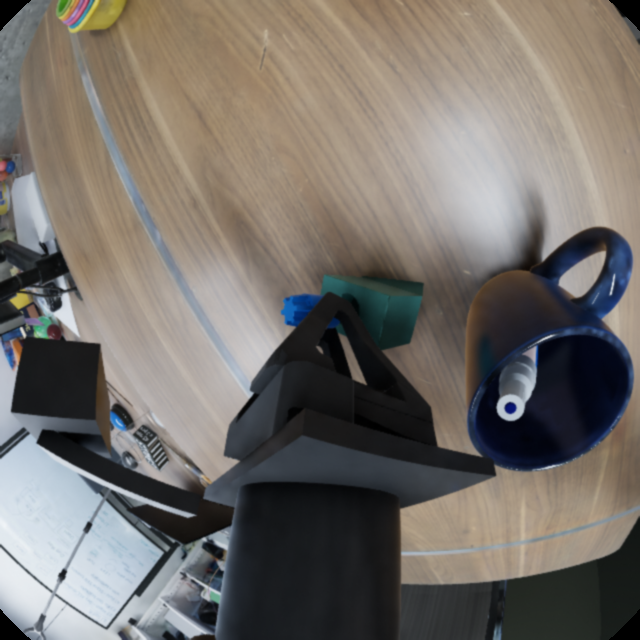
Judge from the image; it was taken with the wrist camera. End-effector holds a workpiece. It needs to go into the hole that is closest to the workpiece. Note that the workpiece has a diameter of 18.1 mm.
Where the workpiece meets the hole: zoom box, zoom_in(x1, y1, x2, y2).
zoom_in(270, 260, 380, 370)
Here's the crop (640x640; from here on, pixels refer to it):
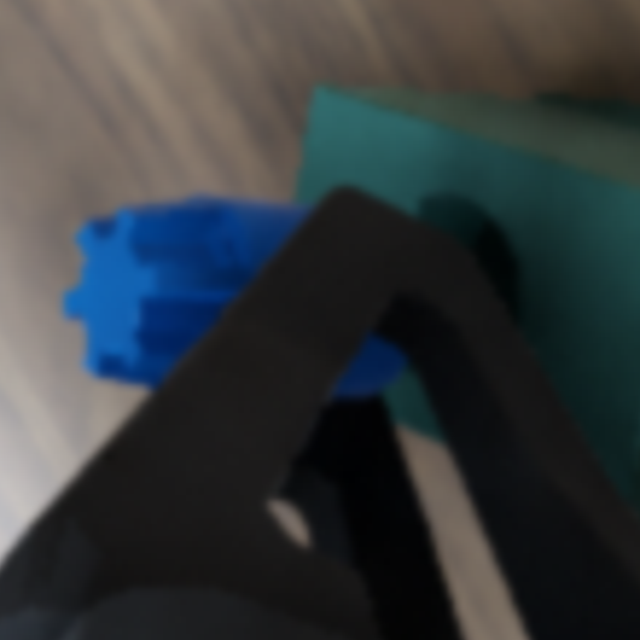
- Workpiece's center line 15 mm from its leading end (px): (235, 298)
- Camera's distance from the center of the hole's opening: 17.5 cm
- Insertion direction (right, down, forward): [0.73, -0.06, 0.69]
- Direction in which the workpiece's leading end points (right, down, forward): [0.79, 0.02, 0.61]
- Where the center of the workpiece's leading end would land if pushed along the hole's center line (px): (447, 298)
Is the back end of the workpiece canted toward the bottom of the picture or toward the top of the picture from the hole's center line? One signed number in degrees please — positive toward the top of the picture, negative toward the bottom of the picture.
5
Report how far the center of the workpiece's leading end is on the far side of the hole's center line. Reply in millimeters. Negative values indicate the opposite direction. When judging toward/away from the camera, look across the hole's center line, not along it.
-0.3
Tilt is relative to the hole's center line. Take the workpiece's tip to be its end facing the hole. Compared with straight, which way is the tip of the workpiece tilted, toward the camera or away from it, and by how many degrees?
Toward the camera, 5°
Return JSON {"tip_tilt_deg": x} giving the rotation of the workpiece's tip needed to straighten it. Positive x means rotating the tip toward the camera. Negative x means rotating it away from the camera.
{"tip_tilt_deg": -5}
